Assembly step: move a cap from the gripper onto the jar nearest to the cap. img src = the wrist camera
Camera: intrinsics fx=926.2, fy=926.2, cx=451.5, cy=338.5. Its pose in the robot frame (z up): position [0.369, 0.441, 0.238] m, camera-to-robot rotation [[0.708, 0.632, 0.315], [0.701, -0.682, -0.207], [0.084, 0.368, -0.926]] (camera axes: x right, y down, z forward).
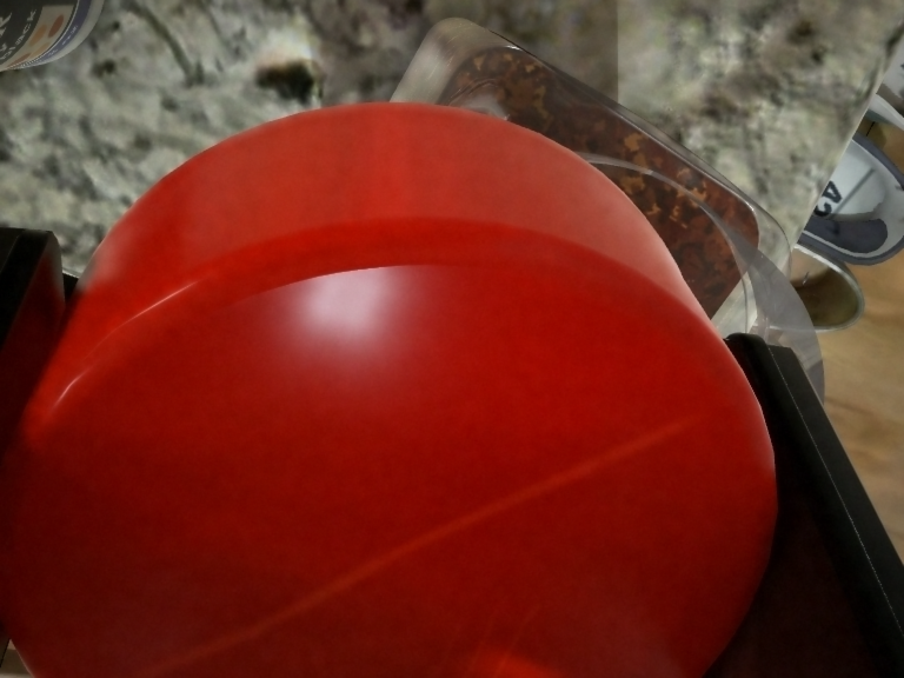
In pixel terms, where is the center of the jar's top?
(607, 427)

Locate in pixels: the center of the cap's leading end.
(387, 408)

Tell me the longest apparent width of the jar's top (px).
451 px

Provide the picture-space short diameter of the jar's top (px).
393 px

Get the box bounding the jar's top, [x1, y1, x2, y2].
[380, 207, 825, 613]

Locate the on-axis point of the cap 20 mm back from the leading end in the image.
(404, 571)

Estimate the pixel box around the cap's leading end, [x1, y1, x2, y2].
[57, 101, 688, 625]

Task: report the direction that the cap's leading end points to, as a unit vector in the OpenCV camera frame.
[-0.12, -0.52, 0.84]

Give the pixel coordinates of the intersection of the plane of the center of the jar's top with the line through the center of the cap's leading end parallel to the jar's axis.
(384, 345)

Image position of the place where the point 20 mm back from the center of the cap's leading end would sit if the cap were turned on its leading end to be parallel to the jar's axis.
(392, 533)

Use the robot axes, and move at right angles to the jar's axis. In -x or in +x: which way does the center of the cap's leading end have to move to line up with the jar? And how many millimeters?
+x, 25.0 mm

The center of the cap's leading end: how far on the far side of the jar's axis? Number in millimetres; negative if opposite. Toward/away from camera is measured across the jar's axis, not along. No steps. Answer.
-17.5

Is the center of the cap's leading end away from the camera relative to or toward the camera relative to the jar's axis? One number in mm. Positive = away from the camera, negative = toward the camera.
-17.5

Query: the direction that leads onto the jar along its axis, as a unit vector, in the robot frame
[0.00, 0.00, -1.00]

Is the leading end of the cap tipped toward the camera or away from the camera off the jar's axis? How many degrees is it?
Toward, 10.2 degrees

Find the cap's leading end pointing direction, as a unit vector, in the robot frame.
[-0.15, 0.09, -0.98]

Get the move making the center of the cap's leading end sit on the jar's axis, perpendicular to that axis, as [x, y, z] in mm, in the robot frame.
[25.0, 9.6, 0.0]

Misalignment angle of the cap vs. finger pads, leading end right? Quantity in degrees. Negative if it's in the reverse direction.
-0.8
